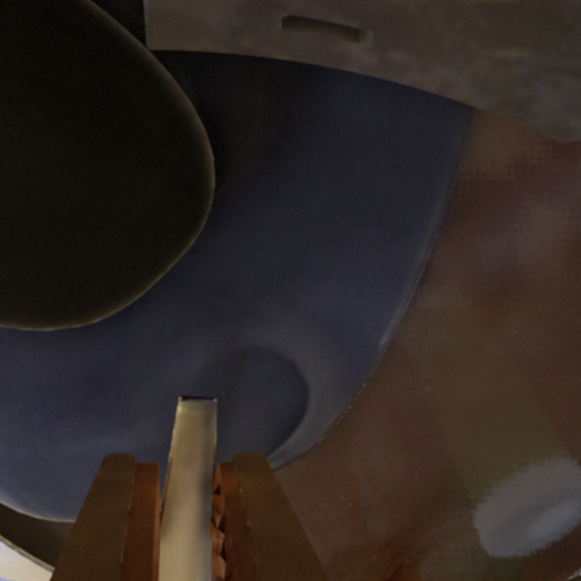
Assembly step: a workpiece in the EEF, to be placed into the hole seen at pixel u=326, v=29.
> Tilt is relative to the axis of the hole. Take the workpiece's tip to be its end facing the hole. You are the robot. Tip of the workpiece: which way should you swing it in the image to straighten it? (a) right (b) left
b
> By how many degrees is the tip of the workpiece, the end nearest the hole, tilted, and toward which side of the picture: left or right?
3° to the right
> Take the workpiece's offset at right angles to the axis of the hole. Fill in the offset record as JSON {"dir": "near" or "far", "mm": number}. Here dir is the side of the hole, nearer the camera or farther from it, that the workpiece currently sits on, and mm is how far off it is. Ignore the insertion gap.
{"dir": "far", "mm": 10.5}
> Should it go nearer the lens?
Yes
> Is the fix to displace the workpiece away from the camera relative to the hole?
No
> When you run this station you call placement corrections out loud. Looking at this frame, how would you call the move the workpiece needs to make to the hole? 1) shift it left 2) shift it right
2
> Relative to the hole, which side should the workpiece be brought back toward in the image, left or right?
Right
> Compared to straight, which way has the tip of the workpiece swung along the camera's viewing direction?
Toward the camera
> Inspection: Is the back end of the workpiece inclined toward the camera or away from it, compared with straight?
The back end is inclined 7° away from the camera.
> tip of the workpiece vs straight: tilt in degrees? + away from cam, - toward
-7°
